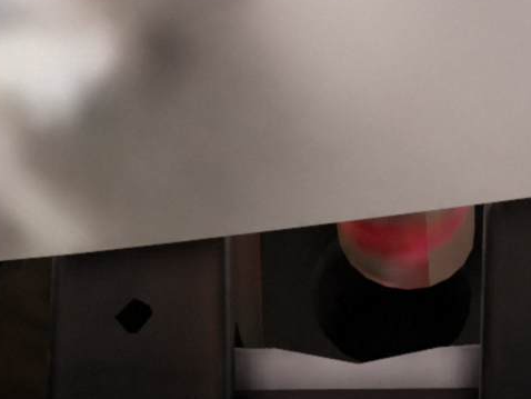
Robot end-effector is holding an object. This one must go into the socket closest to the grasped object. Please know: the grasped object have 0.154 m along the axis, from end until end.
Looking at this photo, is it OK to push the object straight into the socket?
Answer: No. Tilt the object's rear end 7° to the near side, pivoting on its leading end. Move the object 3.5 mm left and 7.2 mm to the near side. Then slide it straight in.
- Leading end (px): [405, 229]
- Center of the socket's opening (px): [390, 292]
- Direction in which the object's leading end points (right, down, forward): [0.10, 0.67, 0.74]
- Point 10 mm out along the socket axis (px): [385, 264]
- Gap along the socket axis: 3.8 mm
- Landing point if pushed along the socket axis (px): [407, 240]
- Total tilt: 7°
